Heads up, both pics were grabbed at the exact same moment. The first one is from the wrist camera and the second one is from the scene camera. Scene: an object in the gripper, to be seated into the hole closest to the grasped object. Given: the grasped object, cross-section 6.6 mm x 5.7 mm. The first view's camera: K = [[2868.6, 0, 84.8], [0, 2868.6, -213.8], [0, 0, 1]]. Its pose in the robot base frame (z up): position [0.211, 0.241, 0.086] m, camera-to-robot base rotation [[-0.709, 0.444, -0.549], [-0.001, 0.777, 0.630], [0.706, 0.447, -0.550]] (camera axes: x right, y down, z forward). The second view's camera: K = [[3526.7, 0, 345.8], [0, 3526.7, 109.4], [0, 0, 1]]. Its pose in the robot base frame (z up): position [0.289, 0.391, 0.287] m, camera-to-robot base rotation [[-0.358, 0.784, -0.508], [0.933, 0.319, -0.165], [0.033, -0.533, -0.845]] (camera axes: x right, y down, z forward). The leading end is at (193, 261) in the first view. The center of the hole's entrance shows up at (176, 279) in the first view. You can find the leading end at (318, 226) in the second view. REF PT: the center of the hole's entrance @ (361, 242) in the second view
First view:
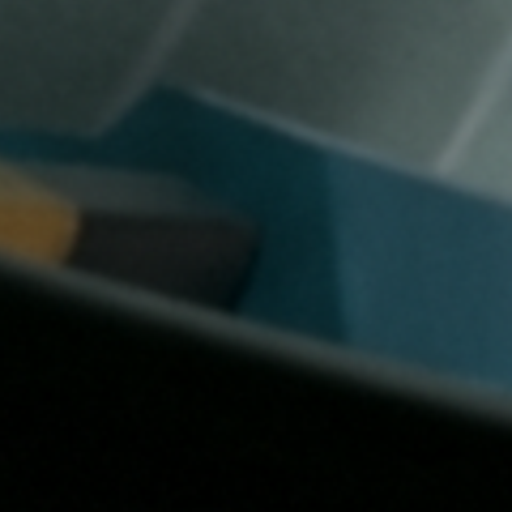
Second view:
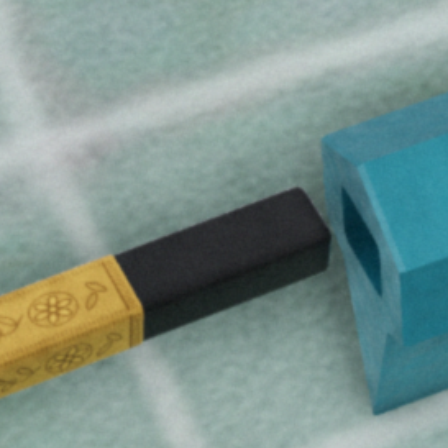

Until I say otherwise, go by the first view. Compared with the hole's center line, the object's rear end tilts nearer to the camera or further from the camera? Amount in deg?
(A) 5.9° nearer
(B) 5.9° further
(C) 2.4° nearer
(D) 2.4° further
C
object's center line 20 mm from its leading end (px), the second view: (105, 307)
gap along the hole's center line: 3 mm
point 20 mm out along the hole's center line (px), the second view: (145, 319)
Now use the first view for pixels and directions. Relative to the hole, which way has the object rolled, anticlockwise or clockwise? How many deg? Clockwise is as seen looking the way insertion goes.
clockwise, 6.4°
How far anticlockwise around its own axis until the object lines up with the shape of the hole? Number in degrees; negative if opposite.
+6.4
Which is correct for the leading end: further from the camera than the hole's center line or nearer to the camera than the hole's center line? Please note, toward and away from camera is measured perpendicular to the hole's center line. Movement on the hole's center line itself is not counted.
nearer
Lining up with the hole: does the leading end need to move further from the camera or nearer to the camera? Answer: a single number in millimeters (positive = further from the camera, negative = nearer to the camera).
+3
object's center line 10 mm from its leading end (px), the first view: (91, 257)
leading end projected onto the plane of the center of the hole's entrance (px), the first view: (226, 269)
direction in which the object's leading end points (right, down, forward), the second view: [0.89, -0.33, 0.32]
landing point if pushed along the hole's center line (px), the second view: (354, 213)
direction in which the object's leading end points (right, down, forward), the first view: [0.48, 0.16, 0.86]
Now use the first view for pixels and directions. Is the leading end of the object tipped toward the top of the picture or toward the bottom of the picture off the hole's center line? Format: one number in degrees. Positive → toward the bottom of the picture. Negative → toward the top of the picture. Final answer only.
-4.5
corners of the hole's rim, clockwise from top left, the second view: (340, 181), (379, 247), (382, 302), (344, 236)
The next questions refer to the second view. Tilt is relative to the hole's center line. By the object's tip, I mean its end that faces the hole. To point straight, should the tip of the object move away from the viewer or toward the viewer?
toward
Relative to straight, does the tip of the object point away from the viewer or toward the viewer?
away
